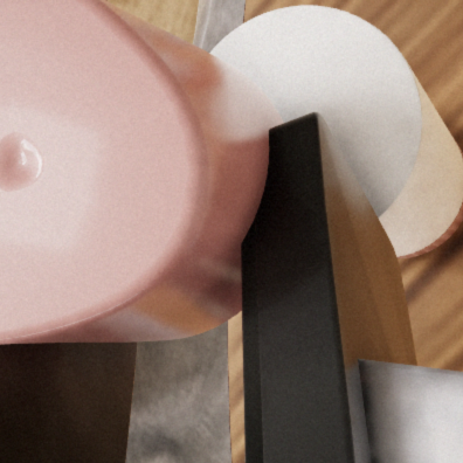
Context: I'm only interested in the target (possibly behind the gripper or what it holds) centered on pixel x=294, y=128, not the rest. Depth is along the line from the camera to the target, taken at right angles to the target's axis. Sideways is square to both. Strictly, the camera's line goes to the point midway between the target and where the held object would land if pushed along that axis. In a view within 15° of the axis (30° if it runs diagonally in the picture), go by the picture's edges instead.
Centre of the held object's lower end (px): (158, 194)
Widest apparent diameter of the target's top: 253 px
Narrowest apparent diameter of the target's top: 237 px
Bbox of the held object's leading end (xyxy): [33, 50, 299, 339]
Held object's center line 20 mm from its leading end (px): (49, 169)
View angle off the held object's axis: 24.5 degrees
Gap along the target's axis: 16 mm
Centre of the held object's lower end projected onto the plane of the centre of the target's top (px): (213, 204)
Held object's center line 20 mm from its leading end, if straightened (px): (50, 173)
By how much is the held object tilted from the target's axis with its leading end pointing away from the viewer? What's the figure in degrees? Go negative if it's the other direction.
-0.7
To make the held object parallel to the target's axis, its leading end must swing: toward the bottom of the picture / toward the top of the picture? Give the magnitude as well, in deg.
Up, 0.6 degrees
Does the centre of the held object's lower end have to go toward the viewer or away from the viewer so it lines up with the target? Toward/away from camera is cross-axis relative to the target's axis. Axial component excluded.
Toward
